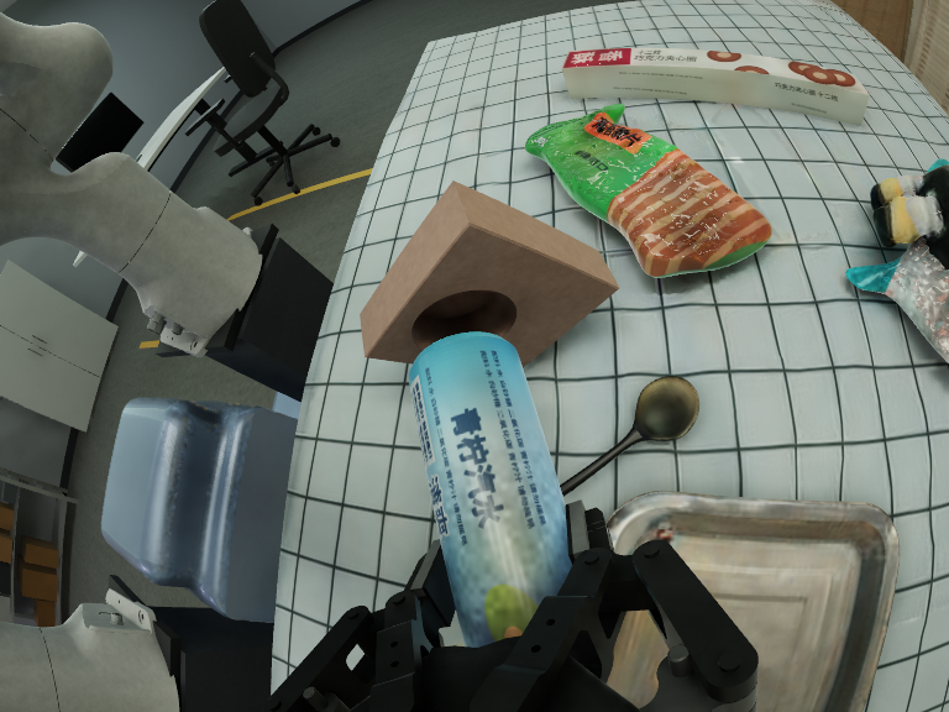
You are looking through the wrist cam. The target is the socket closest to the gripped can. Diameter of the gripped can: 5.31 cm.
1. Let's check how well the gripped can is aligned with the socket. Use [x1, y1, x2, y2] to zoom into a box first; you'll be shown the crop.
[290, 240, 740, 690]
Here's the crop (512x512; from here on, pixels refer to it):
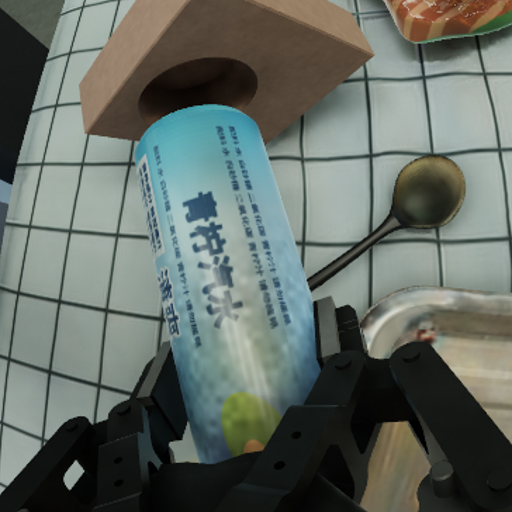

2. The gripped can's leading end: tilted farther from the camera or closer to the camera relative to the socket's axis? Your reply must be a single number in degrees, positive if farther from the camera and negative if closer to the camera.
0.0

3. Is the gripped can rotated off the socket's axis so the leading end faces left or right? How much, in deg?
1.0° right
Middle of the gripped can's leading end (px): (194, 136)
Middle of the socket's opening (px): (198, 98)
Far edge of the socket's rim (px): (206, 128)
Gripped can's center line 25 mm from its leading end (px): (208, 189)
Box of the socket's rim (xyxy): [137, 57, 257, 131]
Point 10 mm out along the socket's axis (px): (204, 116)
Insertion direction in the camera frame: [-0.24, -0.84, 0.49]
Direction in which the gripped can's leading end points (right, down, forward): [-0.23, -0.84, 0.49]
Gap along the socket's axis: 18.1 mm
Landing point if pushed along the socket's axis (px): (185, 101)
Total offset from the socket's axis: 6.1 mm
